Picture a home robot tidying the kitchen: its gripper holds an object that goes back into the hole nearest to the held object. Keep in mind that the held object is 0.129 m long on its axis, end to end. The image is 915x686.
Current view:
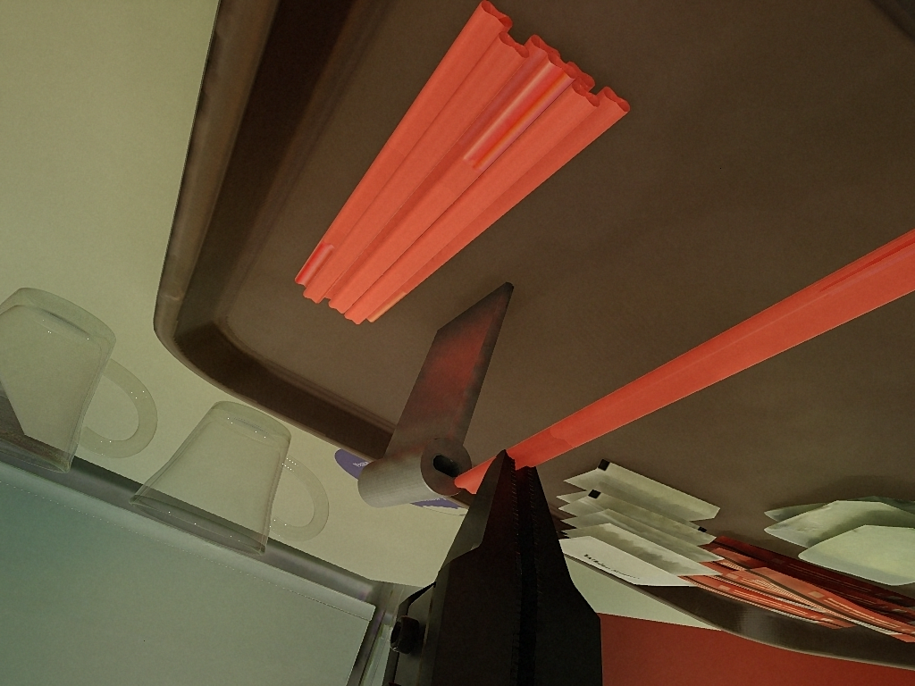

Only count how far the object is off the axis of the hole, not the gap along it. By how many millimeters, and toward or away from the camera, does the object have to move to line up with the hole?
3.1 mm toward the camera.
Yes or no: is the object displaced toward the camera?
No
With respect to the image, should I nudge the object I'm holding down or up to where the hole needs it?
up
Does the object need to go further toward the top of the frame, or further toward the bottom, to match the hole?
Further toward the top
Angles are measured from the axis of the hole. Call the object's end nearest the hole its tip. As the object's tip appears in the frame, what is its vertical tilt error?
Tip tilted down
